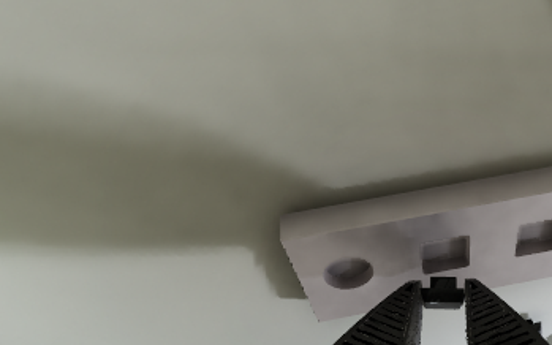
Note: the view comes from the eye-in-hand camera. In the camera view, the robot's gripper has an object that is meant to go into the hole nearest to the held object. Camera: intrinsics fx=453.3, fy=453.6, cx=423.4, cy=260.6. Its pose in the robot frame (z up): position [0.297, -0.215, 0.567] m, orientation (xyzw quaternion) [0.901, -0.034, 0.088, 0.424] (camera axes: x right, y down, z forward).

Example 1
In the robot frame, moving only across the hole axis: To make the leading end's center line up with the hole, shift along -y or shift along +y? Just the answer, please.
+y
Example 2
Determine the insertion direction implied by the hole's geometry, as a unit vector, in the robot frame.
[0.00, 0.00, -1.00]
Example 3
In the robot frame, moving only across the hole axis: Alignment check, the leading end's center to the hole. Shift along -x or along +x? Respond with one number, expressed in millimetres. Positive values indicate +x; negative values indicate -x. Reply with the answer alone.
+3.2
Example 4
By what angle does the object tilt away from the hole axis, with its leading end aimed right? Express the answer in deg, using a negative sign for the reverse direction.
+16
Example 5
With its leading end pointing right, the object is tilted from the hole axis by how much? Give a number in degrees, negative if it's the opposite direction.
+16
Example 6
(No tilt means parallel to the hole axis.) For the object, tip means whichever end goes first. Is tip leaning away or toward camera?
toward
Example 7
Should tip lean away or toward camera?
away
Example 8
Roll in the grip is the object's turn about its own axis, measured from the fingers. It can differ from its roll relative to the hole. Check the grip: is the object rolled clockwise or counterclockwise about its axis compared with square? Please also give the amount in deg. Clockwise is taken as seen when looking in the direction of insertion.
clockwise, 6 degrees
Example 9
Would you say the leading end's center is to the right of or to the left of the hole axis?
left
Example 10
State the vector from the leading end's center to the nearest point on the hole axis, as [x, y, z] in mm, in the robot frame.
[3.2, 2.2, 0.0]
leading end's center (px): [443, 280]
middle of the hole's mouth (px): [445, 255]
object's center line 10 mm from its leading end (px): [442, 305]
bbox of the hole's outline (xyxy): [419, 234, 470, 275]
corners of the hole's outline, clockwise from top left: [419, 243], [470, 234], [469, 266], [423, 275]
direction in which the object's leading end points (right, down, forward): [0.02, -0.95, 0.30]
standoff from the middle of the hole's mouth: 10.2 mm
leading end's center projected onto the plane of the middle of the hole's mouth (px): [437, 260]
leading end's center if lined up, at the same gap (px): [451, 275]
